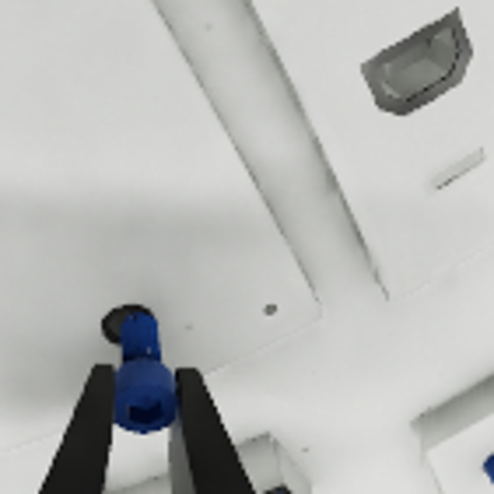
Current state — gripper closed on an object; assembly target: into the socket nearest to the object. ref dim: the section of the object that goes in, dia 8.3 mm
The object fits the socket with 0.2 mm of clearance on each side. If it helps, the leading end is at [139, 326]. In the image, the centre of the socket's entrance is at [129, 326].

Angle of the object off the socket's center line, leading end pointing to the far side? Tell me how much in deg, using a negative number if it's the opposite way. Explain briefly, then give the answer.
If it were straight, the object would be seen about 42° from end-on
It's seen about 34° from end-on
Its back end leans 42 - 34 = 8° to the near side, so its leading end points to the far side
Answer: +8
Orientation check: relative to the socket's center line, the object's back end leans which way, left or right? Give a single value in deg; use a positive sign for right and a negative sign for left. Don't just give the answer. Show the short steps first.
Leading end at [139, 326]
20 mm back along its center line: [143, 382]
If it were straight, that would be at [146, 391]
The difference has a component of 1.8 px left
At about 5.12 px/mm, that's 1.8 / 5.12 = 0.4 mm
Its back end leans asin(0.4 / 20) = 1° that way, so its leading end points right
Answer: -1
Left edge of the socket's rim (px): [109, 328]
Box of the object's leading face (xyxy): [120, 311, 157, 341]
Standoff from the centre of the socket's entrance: 0.8 mm
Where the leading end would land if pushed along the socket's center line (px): [138, 324]
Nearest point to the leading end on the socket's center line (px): [129, 328]
